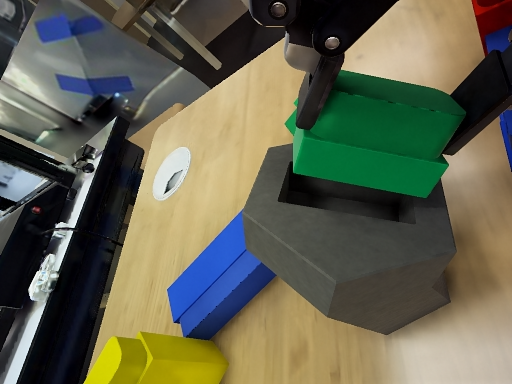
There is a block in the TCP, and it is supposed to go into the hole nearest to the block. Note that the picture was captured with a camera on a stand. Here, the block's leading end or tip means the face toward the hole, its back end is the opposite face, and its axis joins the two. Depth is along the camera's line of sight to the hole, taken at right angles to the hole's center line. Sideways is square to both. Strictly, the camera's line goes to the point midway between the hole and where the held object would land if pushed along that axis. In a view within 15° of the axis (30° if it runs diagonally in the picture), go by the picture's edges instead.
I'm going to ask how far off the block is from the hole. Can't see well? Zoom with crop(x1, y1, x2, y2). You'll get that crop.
crop(200, 30, 490, 320)
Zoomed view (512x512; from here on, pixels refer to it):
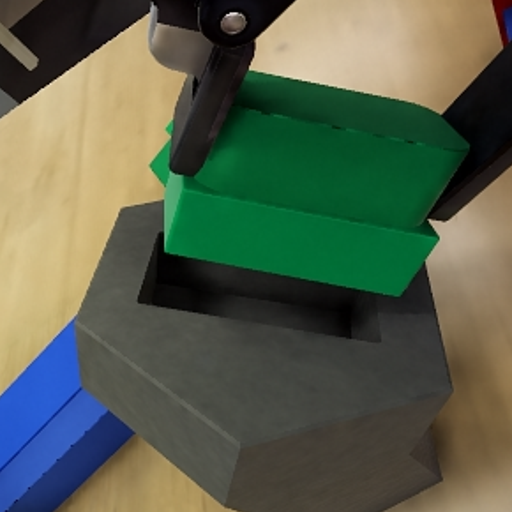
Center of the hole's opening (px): x=257, y=281
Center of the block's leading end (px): x=274, y=241
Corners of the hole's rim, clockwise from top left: x=158, y=231, x=371, y=260, x=381, y=344, x=136, y=302
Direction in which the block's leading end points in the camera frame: [-0.16, 0.75, 0.64]
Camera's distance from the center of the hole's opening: 16.7 cm
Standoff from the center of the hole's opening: 13 mm
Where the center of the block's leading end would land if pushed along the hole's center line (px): x=265, y=276
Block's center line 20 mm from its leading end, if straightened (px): x=288, y=180

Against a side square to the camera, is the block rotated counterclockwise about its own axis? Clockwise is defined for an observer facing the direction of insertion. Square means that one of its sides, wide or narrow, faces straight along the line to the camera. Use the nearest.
Yes

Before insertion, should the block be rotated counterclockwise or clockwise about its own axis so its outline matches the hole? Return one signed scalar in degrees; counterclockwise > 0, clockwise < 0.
-10

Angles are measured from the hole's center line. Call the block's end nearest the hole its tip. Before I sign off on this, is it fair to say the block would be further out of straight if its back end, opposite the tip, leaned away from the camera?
Yes

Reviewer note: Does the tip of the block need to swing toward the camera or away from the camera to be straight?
The tip needs to swing 7° away from the camera.

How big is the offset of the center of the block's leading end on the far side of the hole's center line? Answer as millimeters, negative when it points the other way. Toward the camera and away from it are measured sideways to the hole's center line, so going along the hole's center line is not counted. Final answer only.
3

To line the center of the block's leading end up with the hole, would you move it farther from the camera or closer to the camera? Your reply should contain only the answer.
Closer
